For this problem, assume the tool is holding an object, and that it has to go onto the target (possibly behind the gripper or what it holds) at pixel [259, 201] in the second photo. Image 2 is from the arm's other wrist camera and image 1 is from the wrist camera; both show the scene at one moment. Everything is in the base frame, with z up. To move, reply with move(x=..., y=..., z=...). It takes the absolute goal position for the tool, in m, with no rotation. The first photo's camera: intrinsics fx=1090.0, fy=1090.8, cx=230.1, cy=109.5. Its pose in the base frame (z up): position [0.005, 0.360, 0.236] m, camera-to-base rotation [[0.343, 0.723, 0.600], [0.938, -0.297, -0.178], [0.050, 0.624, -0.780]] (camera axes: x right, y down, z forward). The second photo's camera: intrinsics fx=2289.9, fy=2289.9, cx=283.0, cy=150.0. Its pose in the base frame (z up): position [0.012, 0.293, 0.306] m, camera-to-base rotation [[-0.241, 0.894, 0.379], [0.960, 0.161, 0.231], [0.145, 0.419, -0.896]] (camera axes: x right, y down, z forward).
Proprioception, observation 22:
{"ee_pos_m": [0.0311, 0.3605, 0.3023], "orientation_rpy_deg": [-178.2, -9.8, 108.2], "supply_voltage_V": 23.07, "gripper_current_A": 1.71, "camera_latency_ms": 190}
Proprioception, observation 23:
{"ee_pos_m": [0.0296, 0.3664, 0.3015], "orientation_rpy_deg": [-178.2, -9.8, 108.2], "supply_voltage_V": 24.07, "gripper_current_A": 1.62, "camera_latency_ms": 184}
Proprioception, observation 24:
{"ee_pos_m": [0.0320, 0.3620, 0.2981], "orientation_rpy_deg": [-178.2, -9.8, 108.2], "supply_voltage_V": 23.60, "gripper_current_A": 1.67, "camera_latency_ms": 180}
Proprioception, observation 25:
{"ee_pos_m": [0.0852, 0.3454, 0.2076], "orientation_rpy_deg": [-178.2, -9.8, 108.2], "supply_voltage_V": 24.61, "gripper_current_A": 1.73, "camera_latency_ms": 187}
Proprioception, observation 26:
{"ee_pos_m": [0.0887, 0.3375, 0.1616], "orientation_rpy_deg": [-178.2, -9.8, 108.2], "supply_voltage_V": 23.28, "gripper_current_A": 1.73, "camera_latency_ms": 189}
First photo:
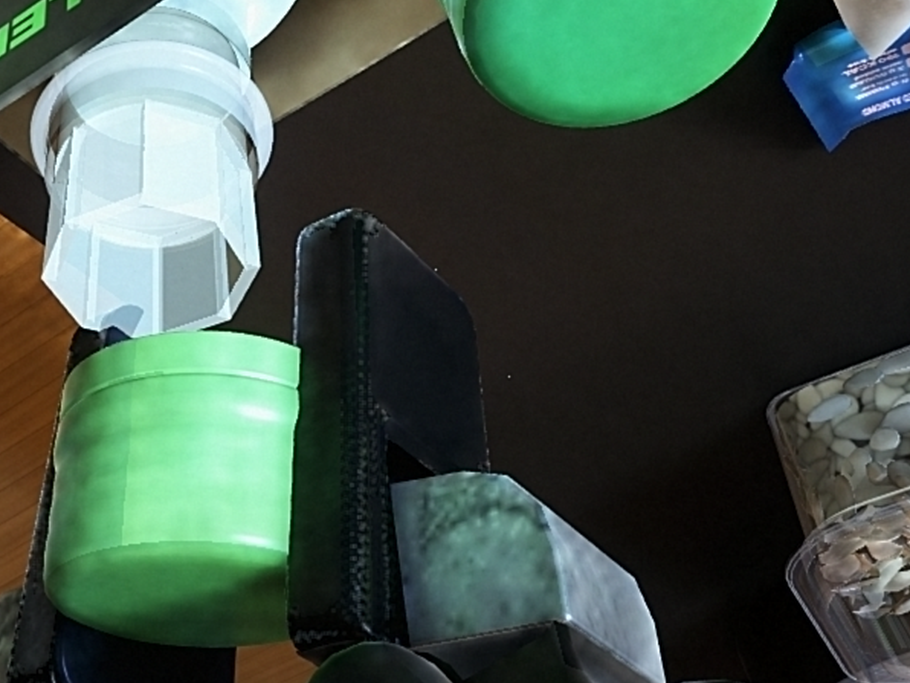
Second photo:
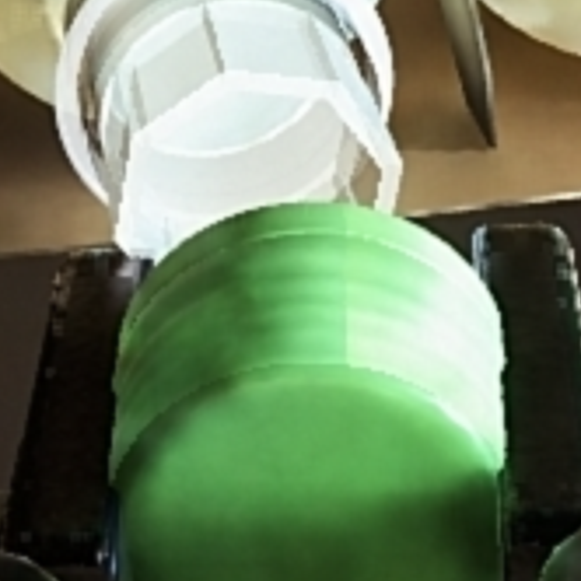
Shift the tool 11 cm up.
move(x=0.0887, y=0.3375, z=0.2716)
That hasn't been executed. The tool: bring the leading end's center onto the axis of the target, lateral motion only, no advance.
move(x=0.0831, y=0.3341, z=0.1616)
